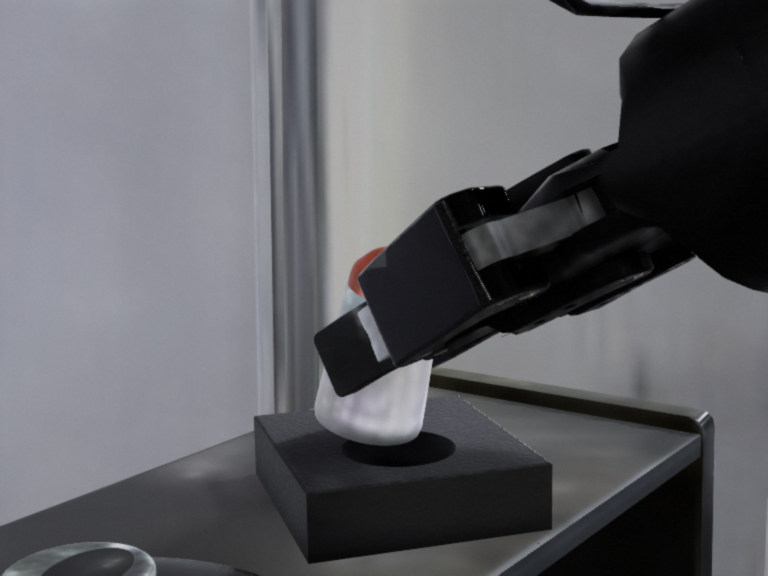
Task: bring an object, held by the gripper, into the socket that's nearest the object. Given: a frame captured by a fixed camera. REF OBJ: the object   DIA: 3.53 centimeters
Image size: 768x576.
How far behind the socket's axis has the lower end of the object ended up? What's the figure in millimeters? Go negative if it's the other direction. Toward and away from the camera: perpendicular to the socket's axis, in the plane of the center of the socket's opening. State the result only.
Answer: 8.8
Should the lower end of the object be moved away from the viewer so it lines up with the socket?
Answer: no
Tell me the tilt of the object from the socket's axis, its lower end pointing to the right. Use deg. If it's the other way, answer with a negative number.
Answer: -12
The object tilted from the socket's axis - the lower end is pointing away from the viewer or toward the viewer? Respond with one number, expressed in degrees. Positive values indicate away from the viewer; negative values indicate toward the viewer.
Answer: 9
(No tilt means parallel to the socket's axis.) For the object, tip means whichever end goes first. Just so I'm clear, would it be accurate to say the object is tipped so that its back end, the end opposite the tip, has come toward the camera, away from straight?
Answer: Yes
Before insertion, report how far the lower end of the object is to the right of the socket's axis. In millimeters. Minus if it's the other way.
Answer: -9.8
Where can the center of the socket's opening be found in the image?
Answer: [398, 447]
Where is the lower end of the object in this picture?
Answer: [367, 420]
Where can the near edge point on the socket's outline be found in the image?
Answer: [399, 466]
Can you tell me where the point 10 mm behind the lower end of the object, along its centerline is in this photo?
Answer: [373, 392]
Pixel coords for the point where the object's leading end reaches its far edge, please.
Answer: [369, 397]
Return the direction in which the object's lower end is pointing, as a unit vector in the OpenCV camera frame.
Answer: [-0.19, 0.93, 0.33]
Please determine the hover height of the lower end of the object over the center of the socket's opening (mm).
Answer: 6.4 mm
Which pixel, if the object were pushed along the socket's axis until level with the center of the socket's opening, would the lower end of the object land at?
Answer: [367, 439]
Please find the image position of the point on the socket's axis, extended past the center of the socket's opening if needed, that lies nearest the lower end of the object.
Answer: [398, 428]
